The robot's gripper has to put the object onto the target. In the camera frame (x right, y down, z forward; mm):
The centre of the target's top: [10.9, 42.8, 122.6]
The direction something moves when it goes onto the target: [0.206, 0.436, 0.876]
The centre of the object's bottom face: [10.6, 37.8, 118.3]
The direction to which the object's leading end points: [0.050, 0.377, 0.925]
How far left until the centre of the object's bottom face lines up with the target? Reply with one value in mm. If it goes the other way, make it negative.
+1.0
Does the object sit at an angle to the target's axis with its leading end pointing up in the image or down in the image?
Up
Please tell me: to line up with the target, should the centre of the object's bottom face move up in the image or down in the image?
Down
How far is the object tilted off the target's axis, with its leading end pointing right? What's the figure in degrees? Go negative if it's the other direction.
-9
